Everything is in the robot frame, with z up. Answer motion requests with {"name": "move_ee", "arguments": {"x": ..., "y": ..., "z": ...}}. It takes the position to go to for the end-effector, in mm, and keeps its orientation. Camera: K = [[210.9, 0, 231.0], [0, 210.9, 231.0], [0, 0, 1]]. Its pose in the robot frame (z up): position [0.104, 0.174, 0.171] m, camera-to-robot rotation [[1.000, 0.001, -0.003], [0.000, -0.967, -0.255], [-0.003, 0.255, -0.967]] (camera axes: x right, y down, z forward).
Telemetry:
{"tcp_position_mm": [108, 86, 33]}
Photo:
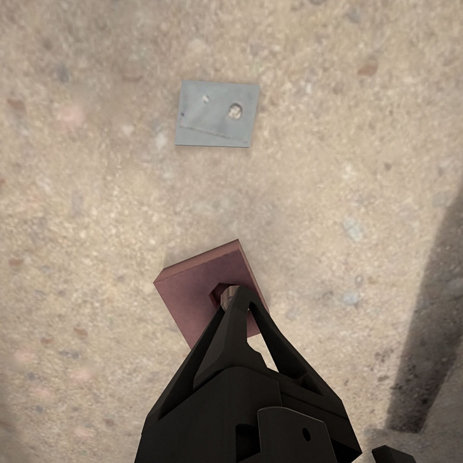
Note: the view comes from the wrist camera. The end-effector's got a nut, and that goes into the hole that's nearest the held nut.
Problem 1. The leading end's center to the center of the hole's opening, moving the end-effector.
{"name": "move_ee", "arguments": {"x": 101, "y": 82, "z": 29}}
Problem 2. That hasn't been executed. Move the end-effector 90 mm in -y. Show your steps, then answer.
Now at [108, 86, 33]
Move by [0, -90, 0]
x: 108 + 0 = 108
y: 86 - 90 = -4
z: 33 + 0 = 33
Final answer: {"name": "move_ee", "arguments": {"x": 108, "y": -4, "z": 33}}
